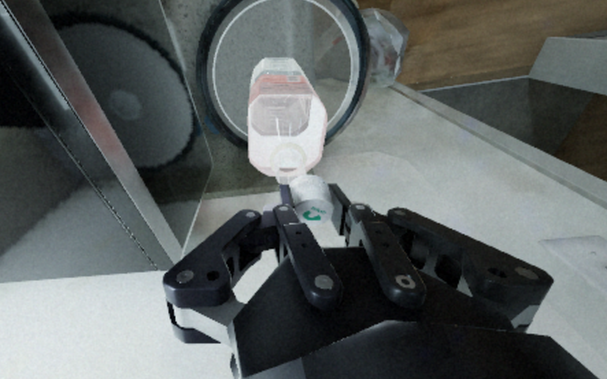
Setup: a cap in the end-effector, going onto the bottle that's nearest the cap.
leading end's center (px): (306, 189)
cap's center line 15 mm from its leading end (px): (309, 204)
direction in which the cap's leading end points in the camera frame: [0.00, -0.67, 0.74]
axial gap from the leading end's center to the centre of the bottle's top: 1.31 cm
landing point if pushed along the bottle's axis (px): (304, 179)
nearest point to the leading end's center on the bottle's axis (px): (292, 184)
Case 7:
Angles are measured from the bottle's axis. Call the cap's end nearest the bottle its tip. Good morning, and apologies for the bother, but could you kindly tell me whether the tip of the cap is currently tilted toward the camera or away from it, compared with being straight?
Toward
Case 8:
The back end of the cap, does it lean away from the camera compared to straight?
Yes
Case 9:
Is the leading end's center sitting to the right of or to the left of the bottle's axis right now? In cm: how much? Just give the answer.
0.98 cm right
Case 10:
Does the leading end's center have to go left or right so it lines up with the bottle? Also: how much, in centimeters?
0.98 cm left
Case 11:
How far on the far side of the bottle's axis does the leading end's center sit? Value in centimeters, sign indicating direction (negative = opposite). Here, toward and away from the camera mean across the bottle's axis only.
0.79
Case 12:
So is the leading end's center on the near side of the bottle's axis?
no
